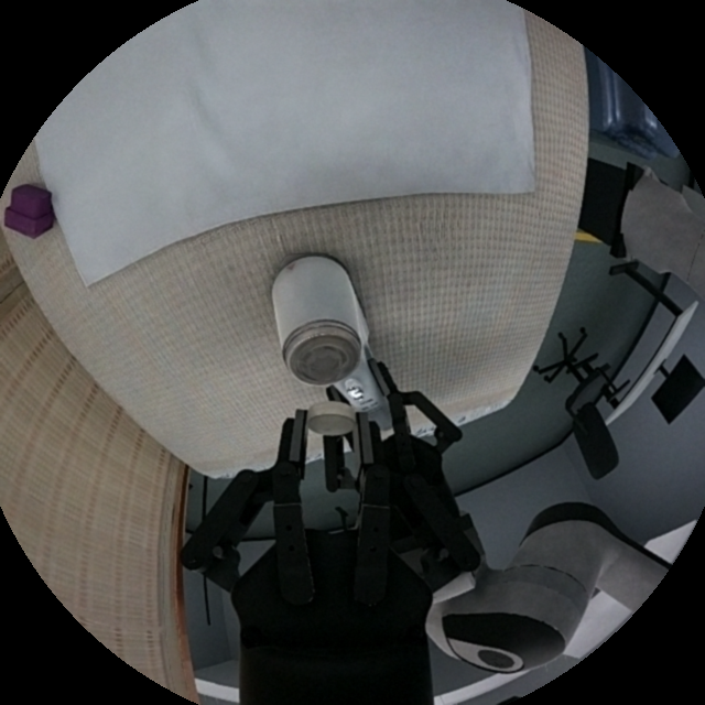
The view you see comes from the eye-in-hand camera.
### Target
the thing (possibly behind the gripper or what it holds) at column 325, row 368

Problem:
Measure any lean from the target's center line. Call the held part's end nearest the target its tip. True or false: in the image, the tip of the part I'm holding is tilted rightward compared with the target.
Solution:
True

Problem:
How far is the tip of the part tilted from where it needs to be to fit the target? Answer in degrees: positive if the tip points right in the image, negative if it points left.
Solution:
+10°

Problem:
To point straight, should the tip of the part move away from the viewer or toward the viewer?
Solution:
away

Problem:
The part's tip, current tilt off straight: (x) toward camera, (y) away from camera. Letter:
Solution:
x

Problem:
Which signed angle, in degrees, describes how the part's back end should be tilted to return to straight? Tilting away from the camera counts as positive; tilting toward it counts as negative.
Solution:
-5°

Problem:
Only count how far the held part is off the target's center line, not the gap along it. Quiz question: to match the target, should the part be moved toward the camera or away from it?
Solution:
Toward it
